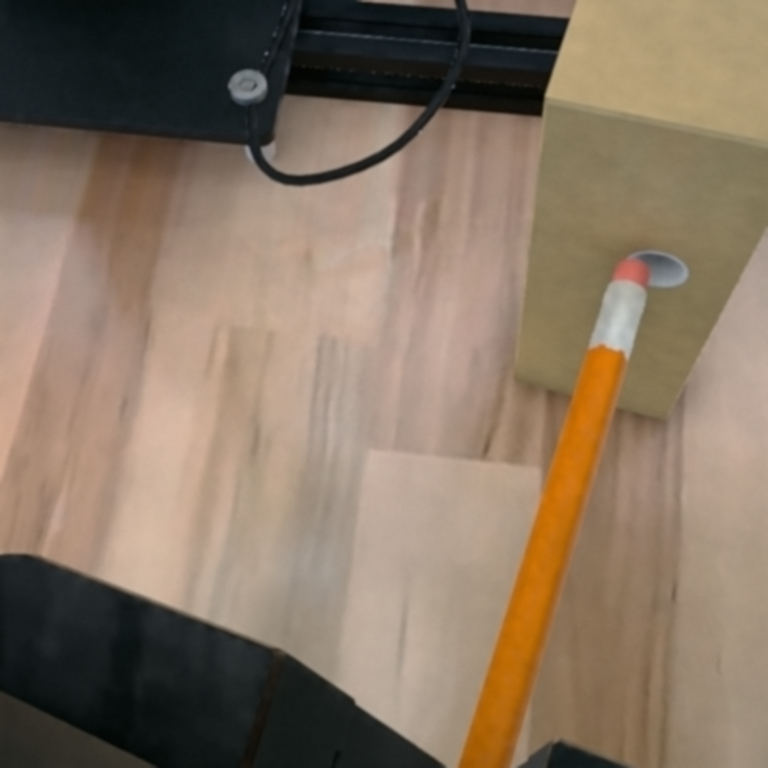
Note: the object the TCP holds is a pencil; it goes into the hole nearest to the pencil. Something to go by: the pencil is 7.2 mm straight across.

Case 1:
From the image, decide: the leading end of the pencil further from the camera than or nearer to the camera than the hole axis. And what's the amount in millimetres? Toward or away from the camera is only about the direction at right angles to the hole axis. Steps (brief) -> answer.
Leading end at [634, 266], hole at [655, 269]
Gap along the axis ≈ 3.5 mm
Pushed straight in, it lands at [638, 250]
Its miss has a component of 15.0 px nearer to the camera
Scale that way ≈ 3.01 px/mm
Offset = 15.0 / 3.01 = 5.0 mm
So: 5.0 mm nearer

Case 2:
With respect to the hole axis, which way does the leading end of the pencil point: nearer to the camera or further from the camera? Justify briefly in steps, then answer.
Leading end at [634, 266]
50 mm back along its center line: [558, 518]
If it were straight, that would be at [567, 524]
The difference has a component of 3.3 px nearer to the camera
At about 1.81 px/mm, that's 3.3 / 1.81 = 1.8 mm
Its rear end leans asin(1.8 / 50) = 2° that way, so its leading end points further from the camera
So: further

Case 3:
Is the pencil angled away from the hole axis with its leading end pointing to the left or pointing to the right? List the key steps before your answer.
Leading end at [634, 266]
50 mm back along its center line: [558, 518]
If it were straight, that would be at [567, 524]
The difference has a component of 9.7 px to the left
At about 6.38 px/mm, that's 9.7 / 6.38 = 1.5 mm
Its rear end leans asin(1.5 / 50) = 2° that way, so its leading end points to the right
So: right
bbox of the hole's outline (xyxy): [627, 253, 684, 285]
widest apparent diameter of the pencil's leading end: 35 px
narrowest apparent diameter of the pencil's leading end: 20 px
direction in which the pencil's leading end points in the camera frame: [0.35, -0.85, 0.39]
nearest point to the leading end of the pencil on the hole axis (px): [651, 285]
